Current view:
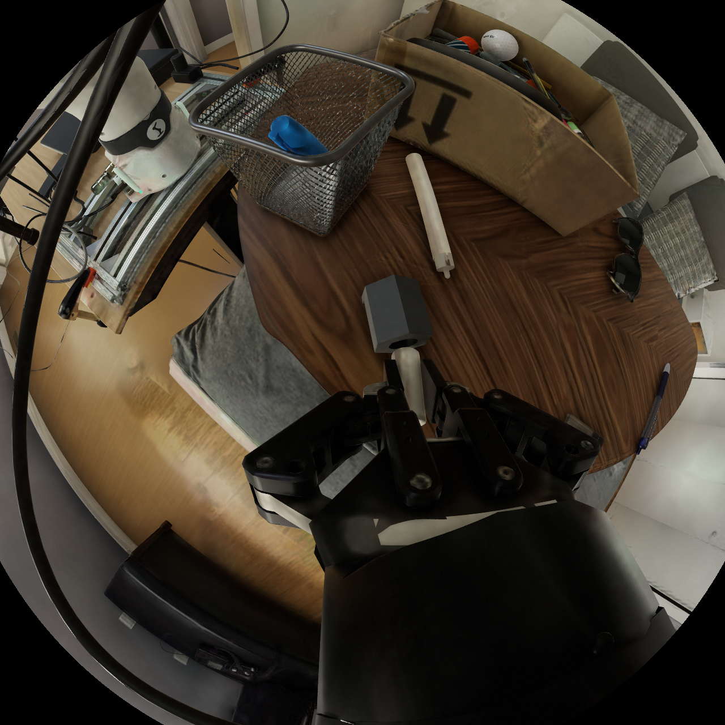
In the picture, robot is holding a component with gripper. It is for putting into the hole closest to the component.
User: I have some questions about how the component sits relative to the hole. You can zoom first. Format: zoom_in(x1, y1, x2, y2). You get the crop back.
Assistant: zoom_in(340, 310, 450, 420)
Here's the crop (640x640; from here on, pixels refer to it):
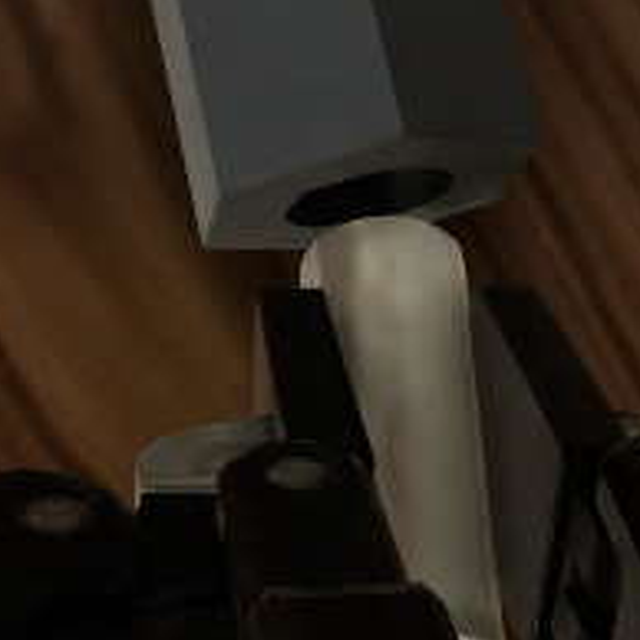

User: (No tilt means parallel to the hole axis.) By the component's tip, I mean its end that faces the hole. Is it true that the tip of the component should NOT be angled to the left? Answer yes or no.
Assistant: no

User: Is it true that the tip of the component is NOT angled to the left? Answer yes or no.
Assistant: yes

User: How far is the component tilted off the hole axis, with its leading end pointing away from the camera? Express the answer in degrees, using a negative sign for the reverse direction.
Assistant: 18

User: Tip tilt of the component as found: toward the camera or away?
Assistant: As found, the tip is tilted 18° away from the camera.

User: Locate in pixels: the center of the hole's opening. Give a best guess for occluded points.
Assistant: (368, 198)

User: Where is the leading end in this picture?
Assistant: (378, 254)

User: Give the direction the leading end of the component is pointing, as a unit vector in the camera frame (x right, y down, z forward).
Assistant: [-0.01, -0.87, 0.50]

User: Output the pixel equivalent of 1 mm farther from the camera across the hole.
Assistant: 2.5

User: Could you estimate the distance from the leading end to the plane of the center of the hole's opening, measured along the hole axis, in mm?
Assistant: 6

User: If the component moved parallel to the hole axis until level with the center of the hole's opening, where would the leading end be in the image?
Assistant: (365, 199)

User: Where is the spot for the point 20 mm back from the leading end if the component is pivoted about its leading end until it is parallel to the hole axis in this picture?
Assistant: (418, 434)
